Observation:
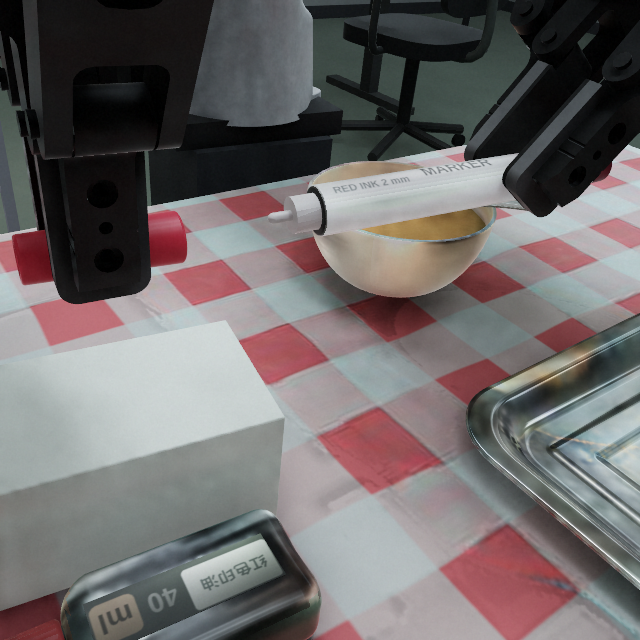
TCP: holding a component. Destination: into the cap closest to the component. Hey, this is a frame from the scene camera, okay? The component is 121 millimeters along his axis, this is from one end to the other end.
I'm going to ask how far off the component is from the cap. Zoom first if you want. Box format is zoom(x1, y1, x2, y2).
zoom(150, 100, 420, 370)
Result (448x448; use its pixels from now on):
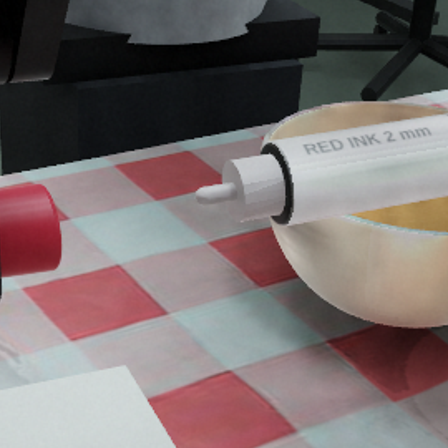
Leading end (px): (195, 198)
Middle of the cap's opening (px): (49, 227)
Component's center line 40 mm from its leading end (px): (403, 162)
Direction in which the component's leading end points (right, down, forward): [-0.91, 0.21, -0.35]
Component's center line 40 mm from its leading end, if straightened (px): (395, 169)
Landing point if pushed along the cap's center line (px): (53, 218)

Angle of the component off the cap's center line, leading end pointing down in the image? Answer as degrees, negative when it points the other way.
+1.5

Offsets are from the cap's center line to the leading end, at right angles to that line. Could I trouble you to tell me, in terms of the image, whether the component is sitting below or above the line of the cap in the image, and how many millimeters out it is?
Above, 1.3 mm

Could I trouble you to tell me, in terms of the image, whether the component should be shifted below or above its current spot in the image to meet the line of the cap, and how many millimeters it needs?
Below, 1.3 mm

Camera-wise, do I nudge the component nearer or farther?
farther

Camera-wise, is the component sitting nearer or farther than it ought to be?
nearer
